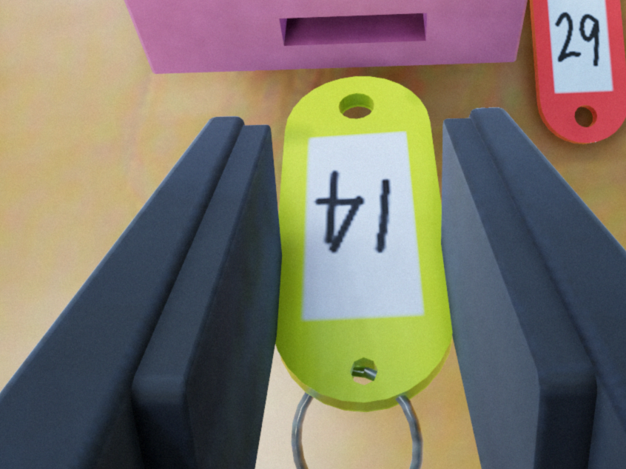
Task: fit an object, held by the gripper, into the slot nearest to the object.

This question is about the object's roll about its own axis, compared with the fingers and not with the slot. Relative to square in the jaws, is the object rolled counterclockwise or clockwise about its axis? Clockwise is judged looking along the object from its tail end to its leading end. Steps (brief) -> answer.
Across its leading end, its midline runs from (322, 85) to (389, 80)
Square in the fingers, that would run from (322, 84) to (389, 82)
So it's rolled about 3° counterclockwise
=> Counterclockwise

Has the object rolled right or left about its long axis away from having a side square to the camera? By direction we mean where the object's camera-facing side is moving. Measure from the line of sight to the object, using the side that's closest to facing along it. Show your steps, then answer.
Across its leading end, its midline runs from (322, 85) to (389, 80)
Square to the camera, that would run from (322, 84) to (389, 82)
So it's rolled about 3° left
=> Left

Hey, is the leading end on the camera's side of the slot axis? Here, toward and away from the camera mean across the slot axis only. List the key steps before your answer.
Leading end at (356, 83), slot at (353, 29)
Gap along the axis ≈ 10.6 mm
Pushed straight in, it lands at (356, 38)
Its miss has a component of 8.7 px away from the camera
Scale that way ≈ 4.54 px/mm
Offset = 8.7 / 4.54 = 1.9 mm
=> No

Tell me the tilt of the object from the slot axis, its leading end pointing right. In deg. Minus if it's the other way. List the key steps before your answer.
Leading end at (356, 83)
50 mm back along its center line: (365, 412)
If it were straight, that would be at (355, 417)
The difference has a component of 10.1 px right
At about 9.49 px/mm, that's 10.1 / 9.49 = 1.1 mm
Its tail end leans asin(1.1 / 50) = 1° that way, so its leading end points left
=> -1

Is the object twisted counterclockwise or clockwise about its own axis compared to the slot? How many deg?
Counterclockwise, 2°

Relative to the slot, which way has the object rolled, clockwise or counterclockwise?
Counterclockwise

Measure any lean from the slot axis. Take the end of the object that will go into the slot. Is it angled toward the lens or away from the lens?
Away from the lens
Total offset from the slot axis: 2.0 mm
